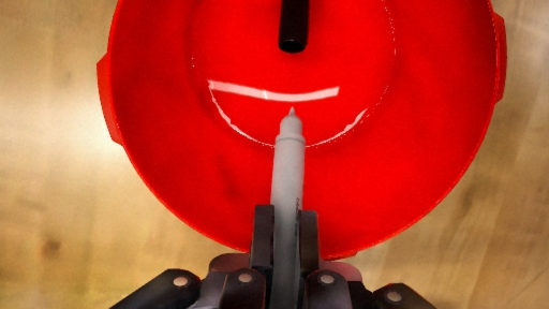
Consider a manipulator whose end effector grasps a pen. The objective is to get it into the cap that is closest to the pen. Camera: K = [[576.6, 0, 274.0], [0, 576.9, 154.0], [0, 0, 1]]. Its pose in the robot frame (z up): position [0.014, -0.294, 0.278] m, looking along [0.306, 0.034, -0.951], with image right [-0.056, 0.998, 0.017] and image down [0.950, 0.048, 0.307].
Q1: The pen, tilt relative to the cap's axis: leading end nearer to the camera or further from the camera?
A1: Further

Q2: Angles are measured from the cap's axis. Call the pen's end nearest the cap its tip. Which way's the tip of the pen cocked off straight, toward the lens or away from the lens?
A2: Away

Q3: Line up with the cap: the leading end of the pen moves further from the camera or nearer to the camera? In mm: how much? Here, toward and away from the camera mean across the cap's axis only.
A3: Further, 2.6 mm

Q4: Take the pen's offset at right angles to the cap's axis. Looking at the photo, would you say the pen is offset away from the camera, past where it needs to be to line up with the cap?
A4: No

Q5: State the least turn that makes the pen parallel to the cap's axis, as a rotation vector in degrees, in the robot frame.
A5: [0, 11, 1]

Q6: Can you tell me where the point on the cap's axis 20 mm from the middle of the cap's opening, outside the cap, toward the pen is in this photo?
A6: (288, 91)

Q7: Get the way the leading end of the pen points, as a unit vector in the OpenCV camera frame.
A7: [0.07, -0.88, 0.47]

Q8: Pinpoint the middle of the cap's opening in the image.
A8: (291, 47)

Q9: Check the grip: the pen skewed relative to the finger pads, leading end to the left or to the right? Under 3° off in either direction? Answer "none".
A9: none

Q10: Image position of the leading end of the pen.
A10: (292, 107)

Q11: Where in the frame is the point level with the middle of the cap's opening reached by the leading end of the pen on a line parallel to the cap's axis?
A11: (296, 44)

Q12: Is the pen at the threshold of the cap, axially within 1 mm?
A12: No

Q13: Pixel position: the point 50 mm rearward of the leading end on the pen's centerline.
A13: (285, 224)

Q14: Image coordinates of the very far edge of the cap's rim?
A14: (291, 52)

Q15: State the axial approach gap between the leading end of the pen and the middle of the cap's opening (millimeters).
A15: 28.0 mm

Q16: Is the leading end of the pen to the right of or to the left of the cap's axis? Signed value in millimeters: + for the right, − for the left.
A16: +2.0

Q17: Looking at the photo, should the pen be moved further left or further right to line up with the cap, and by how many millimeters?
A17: Further left, 2.0 mm

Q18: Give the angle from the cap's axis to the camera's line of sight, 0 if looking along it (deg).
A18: 62°

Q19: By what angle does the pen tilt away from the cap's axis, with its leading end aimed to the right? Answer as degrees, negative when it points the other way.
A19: 0
